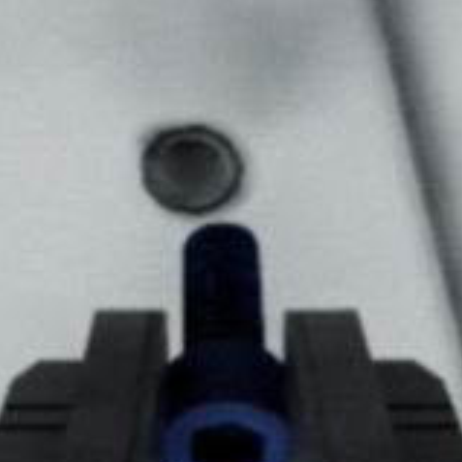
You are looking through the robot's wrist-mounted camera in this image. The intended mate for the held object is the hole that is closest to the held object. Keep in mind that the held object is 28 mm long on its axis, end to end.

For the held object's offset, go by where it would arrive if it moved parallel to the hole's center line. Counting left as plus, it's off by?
-3.3 mm

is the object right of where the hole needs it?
yes

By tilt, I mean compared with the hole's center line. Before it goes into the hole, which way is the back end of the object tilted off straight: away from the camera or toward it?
The back end is tilted 12° away from the camera.

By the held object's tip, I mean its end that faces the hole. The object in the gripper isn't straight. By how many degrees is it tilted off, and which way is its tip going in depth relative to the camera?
12°, tip toward the camera

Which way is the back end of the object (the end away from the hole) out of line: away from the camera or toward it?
Away from the camera

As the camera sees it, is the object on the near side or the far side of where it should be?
the far side
